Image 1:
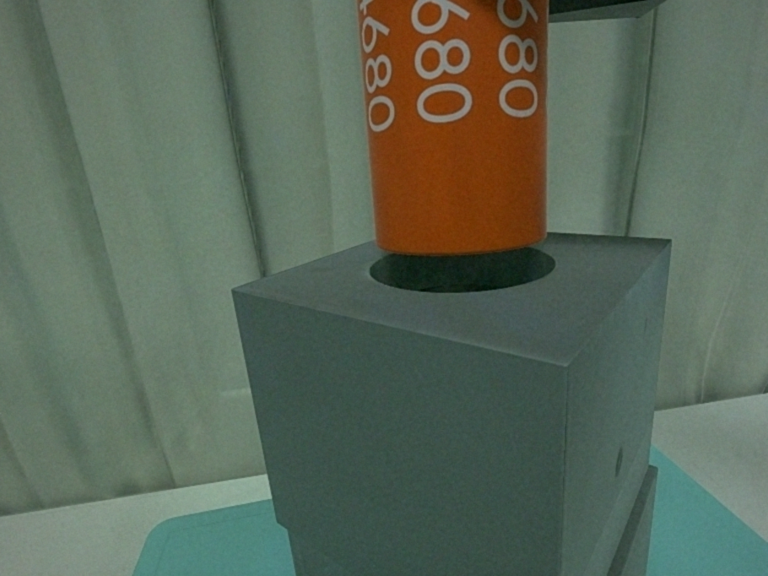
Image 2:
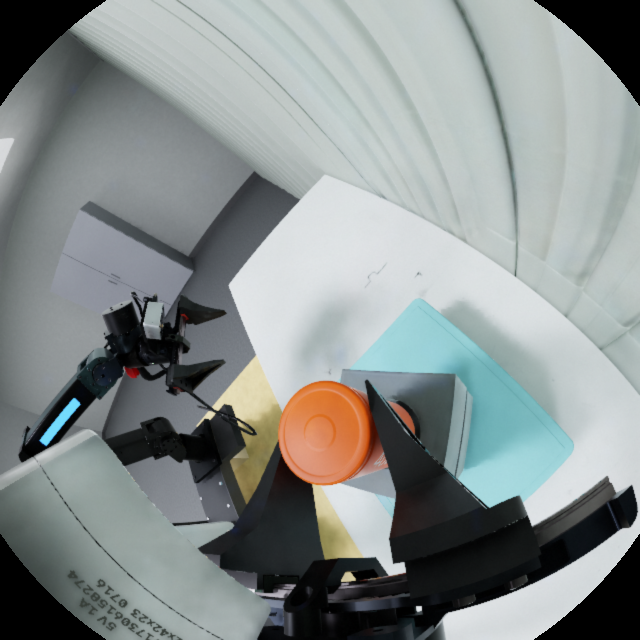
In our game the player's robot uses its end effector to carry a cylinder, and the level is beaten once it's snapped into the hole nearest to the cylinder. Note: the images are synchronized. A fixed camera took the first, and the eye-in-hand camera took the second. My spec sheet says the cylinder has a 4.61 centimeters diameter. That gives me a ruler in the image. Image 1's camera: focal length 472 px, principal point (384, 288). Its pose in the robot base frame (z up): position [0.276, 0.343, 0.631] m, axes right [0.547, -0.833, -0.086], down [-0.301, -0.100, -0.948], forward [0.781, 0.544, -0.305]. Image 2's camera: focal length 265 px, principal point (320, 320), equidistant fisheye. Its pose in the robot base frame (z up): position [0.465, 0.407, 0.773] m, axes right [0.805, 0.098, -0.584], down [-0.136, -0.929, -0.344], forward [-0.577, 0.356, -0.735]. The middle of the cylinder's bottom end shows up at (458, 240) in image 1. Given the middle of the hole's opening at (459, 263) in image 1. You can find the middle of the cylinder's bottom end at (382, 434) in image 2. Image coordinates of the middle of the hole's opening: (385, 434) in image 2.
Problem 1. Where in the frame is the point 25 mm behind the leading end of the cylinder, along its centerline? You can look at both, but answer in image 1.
(455, 146)

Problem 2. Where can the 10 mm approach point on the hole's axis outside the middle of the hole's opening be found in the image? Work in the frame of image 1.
(458, 228)

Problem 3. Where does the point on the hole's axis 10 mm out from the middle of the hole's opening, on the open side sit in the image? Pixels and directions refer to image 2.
(379, 434)

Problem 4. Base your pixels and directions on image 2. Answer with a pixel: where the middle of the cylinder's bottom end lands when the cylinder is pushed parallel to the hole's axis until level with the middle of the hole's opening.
(385, 434)

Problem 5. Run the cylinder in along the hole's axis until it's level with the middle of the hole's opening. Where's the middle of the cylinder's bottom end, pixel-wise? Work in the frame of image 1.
(459, 262)

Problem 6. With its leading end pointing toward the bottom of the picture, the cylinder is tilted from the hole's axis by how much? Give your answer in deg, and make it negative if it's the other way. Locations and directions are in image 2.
+1.2

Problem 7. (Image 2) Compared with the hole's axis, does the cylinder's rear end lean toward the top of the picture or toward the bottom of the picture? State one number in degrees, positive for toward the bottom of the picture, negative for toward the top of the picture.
-1.2

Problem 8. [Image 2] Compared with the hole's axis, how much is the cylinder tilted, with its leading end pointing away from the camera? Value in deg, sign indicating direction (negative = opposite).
+3.7
